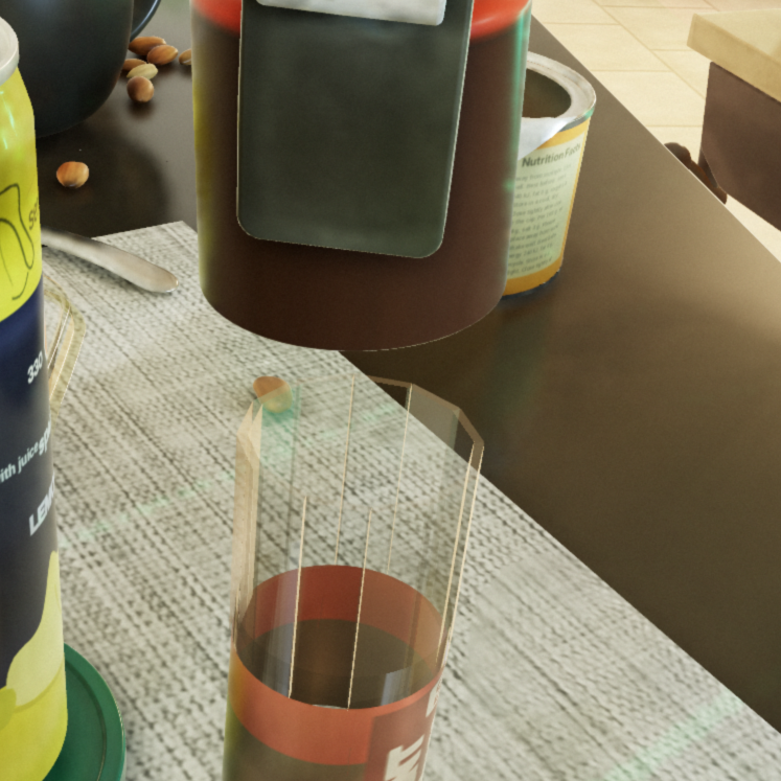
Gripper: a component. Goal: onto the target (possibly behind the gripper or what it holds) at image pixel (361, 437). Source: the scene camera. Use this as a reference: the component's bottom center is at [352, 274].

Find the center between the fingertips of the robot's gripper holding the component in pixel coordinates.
[363, 156]
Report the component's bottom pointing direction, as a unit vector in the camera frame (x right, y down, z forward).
[-0.01, 0.80, 0.60]
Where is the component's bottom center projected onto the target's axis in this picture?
[376, 293]
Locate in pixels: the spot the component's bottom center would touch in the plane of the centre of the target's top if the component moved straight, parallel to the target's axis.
[339, 417]
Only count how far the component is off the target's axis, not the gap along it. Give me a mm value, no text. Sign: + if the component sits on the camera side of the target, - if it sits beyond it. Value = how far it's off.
-4.3
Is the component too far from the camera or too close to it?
Too far from the camera, by 4.3 mm.
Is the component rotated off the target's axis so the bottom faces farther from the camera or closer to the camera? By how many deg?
1 degree farther
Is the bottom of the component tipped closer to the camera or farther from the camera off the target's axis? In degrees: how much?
1 degree farther
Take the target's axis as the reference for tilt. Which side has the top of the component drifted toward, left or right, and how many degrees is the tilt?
Left, 4°
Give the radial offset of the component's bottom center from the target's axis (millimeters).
5.3
